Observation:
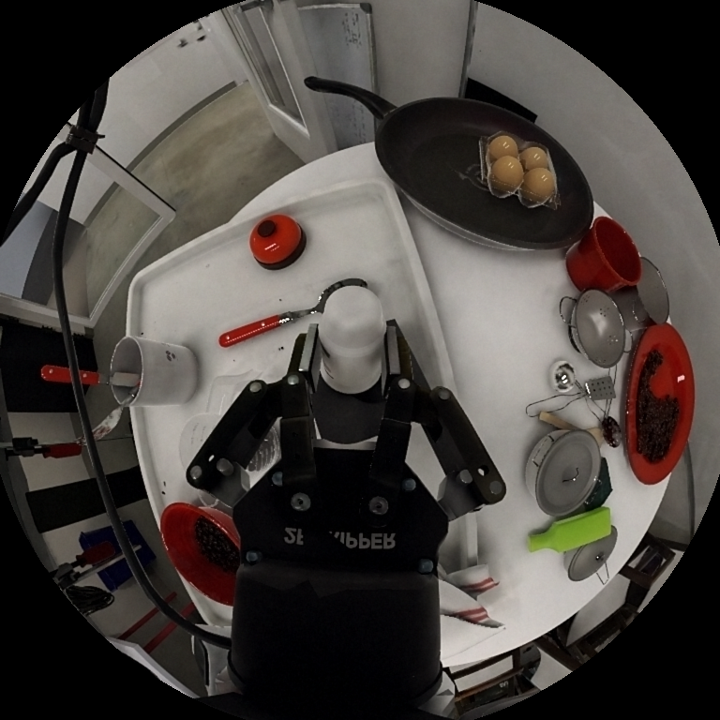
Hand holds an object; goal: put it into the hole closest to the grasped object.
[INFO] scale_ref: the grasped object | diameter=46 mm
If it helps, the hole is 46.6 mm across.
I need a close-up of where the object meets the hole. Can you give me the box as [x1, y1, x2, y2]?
[260, 280, 420, 440]
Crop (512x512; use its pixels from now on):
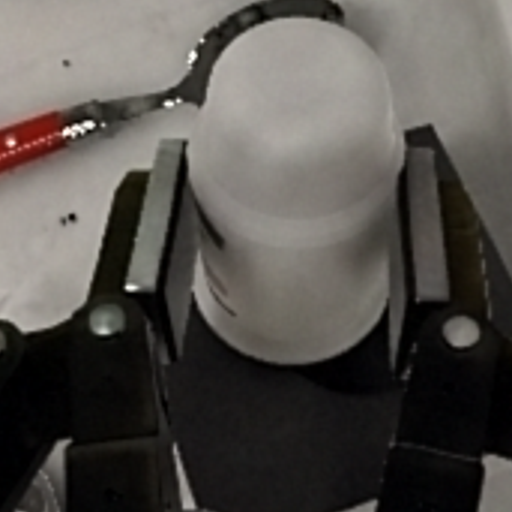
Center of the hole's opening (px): [361, 297]
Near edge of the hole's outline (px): [352, 394]
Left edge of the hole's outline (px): [260, 286]
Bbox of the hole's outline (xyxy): [260, 208, 460, 394]
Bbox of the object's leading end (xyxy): [191, 182, 391, 364]
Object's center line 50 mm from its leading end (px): [296, 143]
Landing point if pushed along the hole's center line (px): [291, 273]
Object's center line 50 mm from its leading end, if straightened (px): [294, 145]
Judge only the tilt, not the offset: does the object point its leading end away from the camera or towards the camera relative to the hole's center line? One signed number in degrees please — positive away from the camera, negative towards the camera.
-0.5
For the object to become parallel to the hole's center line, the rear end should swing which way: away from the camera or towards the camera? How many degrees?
Towards, 0.5 deg
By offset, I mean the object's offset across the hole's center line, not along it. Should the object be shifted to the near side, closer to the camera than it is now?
Yes
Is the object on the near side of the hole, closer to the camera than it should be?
No
